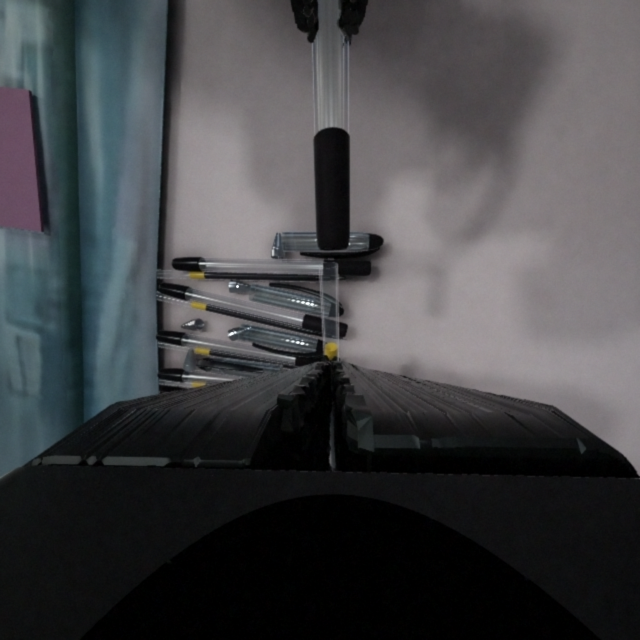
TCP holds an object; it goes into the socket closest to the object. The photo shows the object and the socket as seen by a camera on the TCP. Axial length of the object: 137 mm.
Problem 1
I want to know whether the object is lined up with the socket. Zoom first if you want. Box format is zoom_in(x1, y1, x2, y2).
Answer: zoom_in(250, 200, 410, 360)
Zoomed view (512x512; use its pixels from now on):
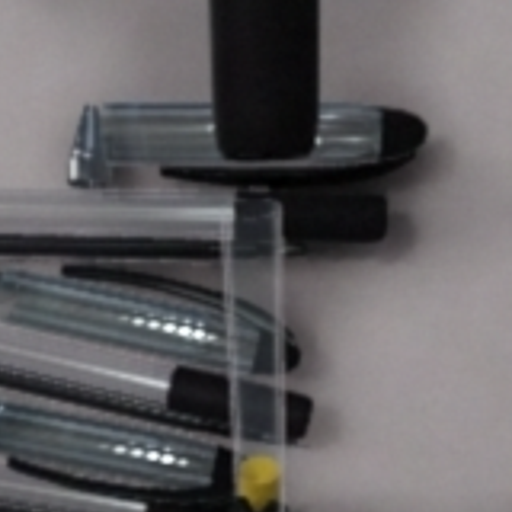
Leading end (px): [251, 207]
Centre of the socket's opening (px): [266, 156]
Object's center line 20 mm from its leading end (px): [257, 389]
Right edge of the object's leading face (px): [281, 206]
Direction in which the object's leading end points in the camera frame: [-0.05, -0.83, -0.55]

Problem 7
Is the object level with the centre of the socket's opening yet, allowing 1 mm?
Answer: No
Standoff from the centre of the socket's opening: 0.45 cm
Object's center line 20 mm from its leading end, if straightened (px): [258, 418]
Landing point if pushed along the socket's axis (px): [249, 157]

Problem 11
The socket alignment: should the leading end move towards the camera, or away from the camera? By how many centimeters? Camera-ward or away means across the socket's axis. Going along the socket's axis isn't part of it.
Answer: Can't tell exactly from this view: somewhere between 1.00 cm towards and 1.20 cm away. I'd look again from closer, or from another side.

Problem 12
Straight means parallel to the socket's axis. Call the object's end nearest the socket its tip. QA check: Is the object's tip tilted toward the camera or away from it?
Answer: The tip is tilted 20° toward the camera.

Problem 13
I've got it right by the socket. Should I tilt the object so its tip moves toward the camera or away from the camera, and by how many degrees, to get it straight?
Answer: Tip away from the camera, 20°
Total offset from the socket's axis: 0.15 cm
